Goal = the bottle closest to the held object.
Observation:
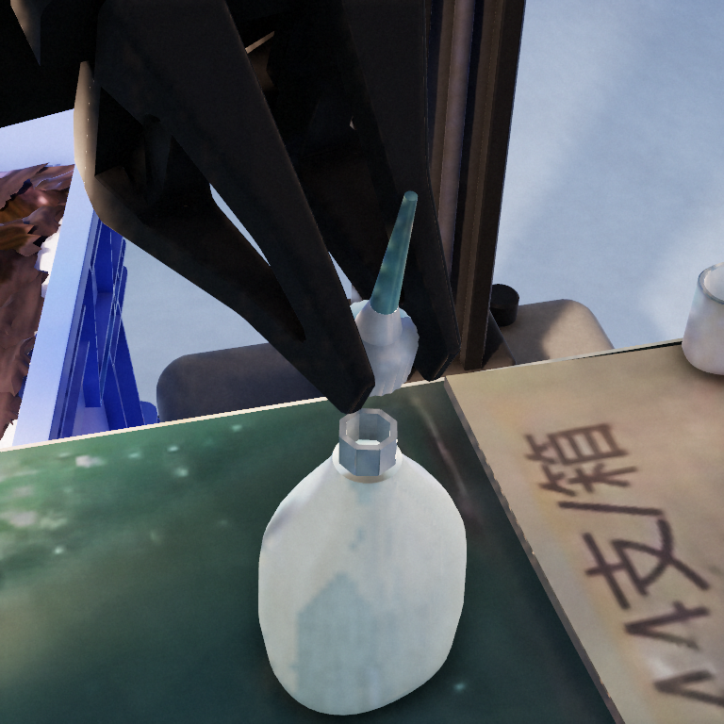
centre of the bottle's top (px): (368, 428)
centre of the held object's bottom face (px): (369, 362)
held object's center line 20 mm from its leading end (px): (385, 298)
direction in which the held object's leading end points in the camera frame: [-0.14, 0.58, 0.80]
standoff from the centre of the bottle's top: 16.3 mm
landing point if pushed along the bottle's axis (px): (366, 422)

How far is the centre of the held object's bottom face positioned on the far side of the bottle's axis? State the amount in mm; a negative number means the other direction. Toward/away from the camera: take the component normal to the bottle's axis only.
+1.7

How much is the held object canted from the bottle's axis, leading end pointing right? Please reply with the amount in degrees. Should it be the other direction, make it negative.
-7

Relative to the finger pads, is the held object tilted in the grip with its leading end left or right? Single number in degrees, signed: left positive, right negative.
+1

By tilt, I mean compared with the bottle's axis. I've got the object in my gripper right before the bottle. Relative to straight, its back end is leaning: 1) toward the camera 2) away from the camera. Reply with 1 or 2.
1

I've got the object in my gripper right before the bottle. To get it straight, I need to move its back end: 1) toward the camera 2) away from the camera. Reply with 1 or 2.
2
